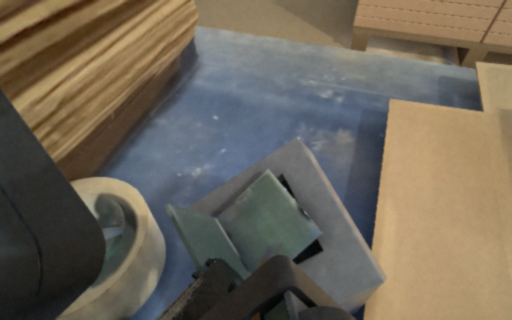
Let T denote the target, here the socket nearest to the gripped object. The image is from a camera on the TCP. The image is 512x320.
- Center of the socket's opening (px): (267,229)
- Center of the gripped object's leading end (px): (264,226)
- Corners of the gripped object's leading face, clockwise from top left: (215,220), (270,169), (322,233), (258,289)
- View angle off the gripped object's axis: 25.4°
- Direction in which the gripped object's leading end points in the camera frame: [0.43, 0.32, 0.84]
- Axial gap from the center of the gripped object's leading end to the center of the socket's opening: 4.5 mm
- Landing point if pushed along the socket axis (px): (267,227)
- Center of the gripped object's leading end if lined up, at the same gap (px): (263,229)

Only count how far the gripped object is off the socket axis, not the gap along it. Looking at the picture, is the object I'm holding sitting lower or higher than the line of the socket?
higher

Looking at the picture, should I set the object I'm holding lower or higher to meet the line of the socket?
lower

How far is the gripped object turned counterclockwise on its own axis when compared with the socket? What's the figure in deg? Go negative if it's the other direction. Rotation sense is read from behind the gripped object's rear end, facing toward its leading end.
12.2

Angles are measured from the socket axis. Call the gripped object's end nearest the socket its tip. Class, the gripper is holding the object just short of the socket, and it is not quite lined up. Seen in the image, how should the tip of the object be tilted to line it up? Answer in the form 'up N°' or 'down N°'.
up 2.8°

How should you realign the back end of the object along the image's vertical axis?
Tilt it down

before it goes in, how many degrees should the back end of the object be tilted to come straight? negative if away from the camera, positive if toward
+1.8°

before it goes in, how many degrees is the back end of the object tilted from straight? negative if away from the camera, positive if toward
-1.8°
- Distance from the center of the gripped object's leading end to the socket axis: 1.4 mm
